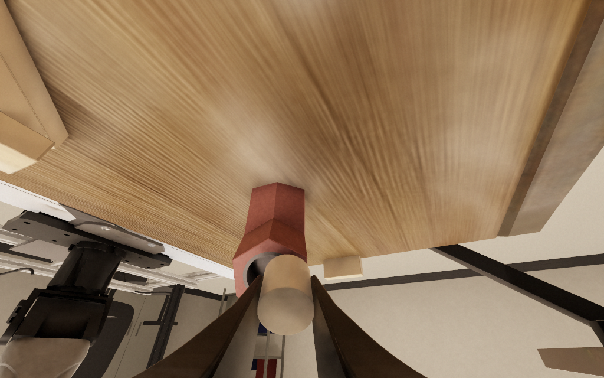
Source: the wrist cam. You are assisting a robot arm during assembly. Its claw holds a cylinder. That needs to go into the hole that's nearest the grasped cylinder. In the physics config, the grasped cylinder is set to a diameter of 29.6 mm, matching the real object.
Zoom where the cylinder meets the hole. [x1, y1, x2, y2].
[200, 180, 360, 340]
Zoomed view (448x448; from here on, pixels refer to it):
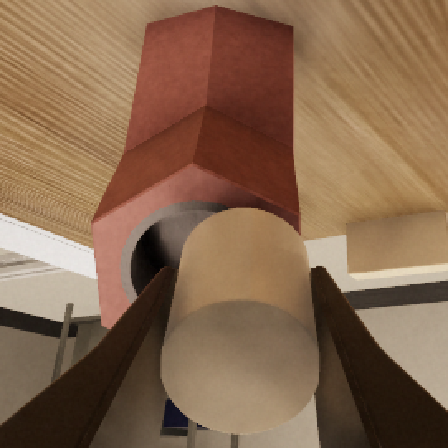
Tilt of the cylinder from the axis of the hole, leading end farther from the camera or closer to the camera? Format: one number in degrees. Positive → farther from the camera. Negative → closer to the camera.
-0.4
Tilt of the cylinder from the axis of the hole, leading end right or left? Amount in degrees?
0.5° right
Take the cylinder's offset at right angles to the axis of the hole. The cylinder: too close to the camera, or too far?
Too close
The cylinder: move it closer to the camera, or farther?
Farther
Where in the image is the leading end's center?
(245, 264)
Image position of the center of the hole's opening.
(199, 272)
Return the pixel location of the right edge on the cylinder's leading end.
(309, 269)
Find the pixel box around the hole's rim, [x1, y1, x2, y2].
[130, 210, 267, 330]
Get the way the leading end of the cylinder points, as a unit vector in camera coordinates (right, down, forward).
[-0.03, -0.25, 0.97]
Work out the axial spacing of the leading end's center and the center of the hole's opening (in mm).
7.2
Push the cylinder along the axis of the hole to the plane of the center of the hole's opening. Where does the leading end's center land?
(246, 245)
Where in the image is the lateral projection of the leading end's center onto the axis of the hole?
(196, 291)
